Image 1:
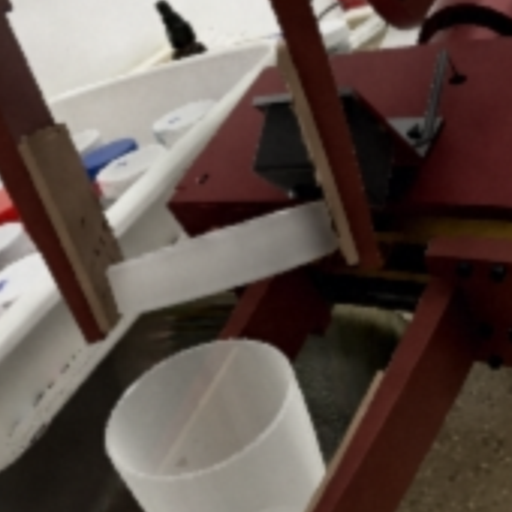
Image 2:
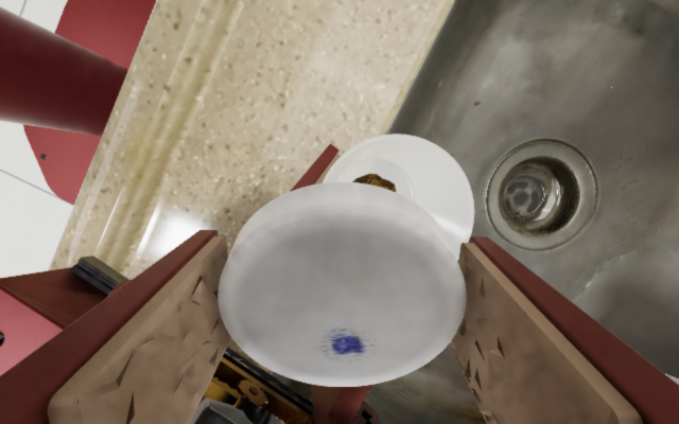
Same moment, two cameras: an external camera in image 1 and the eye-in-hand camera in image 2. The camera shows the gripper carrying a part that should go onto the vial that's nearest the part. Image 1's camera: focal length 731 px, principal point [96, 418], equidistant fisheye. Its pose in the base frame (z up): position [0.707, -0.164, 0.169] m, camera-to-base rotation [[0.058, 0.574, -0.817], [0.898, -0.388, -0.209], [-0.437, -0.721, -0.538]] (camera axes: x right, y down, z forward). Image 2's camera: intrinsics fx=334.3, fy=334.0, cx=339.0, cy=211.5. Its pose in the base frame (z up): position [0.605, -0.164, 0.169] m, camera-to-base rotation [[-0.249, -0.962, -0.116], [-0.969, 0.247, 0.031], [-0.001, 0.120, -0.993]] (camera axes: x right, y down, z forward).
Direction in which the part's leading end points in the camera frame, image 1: [0.33, 0.92, 0.20]
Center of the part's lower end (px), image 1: [229, 277]
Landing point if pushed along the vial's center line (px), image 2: [341, 257]
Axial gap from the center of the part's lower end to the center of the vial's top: 18 mm
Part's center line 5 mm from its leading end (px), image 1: [221, 252]
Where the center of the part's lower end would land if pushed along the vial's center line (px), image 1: [260, 352]
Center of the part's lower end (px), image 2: [341, 280]
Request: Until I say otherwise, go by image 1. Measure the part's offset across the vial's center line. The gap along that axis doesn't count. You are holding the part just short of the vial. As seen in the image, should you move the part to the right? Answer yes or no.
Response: No
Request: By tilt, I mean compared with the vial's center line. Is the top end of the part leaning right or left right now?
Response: Right
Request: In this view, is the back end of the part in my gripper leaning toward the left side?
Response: No
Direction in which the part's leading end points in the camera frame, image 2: [0.01, -0.51, 0.86]
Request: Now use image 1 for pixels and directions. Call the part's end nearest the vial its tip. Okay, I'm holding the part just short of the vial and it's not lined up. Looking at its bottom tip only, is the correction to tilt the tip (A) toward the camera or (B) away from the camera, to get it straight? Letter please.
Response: B
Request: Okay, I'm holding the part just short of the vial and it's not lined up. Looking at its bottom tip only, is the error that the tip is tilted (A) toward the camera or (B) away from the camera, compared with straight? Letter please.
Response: A
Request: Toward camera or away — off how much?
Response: 7 mm away from the camera.
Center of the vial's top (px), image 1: [195, 402]
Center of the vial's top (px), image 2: [395, 215]
